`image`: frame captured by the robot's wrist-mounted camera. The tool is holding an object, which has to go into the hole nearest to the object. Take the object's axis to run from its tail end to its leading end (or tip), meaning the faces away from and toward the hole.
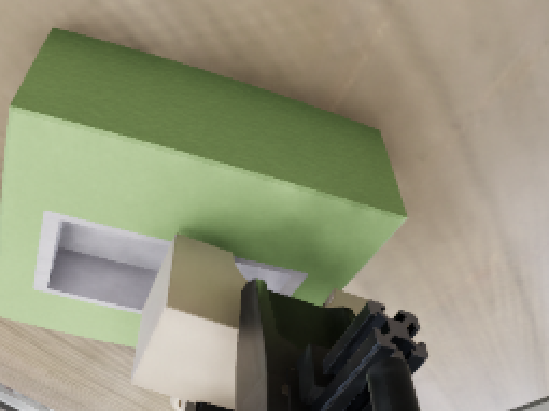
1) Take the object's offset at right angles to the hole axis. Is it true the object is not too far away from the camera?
Yes
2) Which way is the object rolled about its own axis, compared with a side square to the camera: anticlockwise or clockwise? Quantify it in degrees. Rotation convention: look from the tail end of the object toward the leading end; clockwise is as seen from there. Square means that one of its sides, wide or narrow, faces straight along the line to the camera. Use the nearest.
27° clockwise
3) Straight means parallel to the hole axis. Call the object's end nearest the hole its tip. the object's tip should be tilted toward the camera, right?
yes
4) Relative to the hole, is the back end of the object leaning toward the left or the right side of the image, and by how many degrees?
Toward the left side, 2 degrees
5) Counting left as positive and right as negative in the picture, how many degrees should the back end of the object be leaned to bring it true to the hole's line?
-2°
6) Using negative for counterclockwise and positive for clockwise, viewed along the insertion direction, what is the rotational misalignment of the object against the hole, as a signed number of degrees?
+2°
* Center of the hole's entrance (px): (163, 283)
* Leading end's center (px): (262, 307)
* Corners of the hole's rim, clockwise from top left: (59, 219), (292, 275), (246, 331), (47, 288)
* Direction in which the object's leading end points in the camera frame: [0.01, -0.53, 0.85]
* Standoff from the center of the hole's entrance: 9.8 mm
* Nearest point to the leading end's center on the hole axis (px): (161, 310)
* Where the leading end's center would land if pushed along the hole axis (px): (261, 279)
